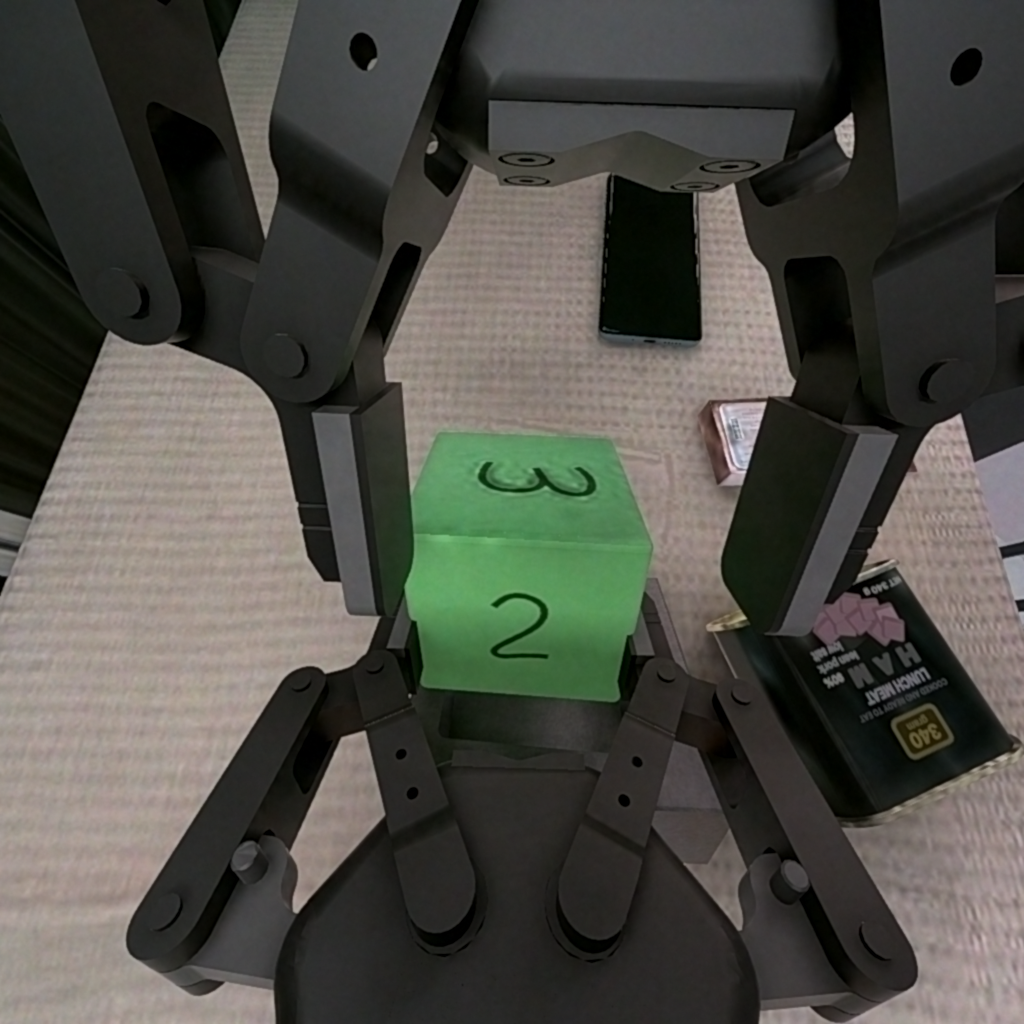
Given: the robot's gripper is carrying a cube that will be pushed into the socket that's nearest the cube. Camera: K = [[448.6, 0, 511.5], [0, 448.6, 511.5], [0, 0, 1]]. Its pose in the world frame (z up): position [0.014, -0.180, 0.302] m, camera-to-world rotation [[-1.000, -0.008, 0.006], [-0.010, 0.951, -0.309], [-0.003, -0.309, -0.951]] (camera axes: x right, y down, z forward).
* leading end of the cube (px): [519, 620]
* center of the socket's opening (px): [538, 658]
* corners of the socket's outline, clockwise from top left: [462, 591], [612, 596], [646, 754], [434, 746]
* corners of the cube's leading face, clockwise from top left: [448, 561], [593, 565], [620, 703], [417, 697]
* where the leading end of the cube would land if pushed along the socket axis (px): [519, 645]
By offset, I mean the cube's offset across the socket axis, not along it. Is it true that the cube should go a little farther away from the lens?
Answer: No
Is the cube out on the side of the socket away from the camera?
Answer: Yes
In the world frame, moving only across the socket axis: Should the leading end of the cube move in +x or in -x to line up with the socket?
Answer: -x
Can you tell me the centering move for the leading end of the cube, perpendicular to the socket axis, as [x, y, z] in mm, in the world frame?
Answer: [-8.2, 5.4, 4.3]
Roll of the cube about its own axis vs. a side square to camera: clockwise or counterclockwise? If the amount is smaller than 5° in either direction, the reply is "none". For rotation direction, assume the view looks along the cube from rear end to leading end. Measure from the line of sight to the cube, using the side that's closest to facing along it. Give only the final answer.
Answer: none
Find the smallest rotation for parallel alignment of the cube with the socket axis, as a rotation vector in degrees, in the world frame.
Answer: [-1, 0, 0]
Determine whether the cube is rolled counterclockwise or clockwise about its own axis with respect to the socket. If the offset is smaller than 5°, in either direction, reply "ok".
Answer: ok
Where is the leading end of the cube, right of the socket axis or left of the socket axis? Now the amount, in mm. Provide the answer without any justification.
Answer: 8.5 mm left
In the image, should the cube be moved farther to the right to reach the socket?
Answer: Yes
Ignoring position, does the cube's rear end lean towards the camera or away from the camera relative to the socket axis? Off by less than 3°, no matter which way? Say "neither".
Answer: neither
